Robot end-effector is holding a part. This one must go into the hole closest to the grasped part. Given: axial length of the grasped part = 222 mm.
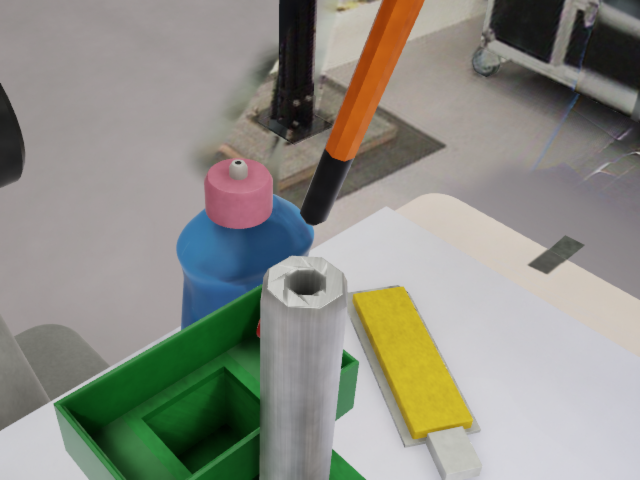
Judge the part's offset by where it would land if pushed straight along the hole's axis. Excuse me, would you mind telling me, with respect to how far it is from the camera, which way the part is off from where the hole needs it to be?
Too near the camera
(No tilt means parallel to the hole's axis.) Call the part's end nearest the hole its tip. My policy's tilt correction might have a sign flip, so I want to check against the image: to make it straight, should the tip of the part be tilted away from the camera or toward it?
The tip should be tilted toward the camera.
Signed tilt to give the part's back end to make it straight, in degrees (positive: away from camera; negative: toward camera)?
+15°
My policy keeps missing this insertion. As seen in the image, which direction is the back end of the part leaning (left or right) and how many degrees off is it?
Right, 12 degrees
